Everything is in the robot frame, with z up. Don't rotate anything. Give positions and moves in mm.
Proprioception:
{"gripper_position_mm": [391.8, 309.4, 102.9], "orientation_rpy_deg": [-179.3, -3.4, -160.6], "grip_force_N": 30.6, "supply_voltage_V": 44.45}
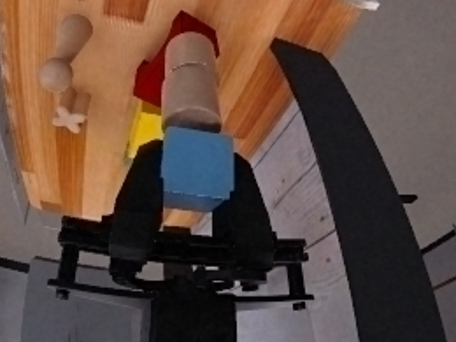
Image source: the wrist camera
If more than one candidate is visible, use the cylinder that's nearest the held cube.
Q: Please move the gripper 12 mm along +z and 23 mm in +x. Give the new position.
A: [414.8, 309.4, 114.9]
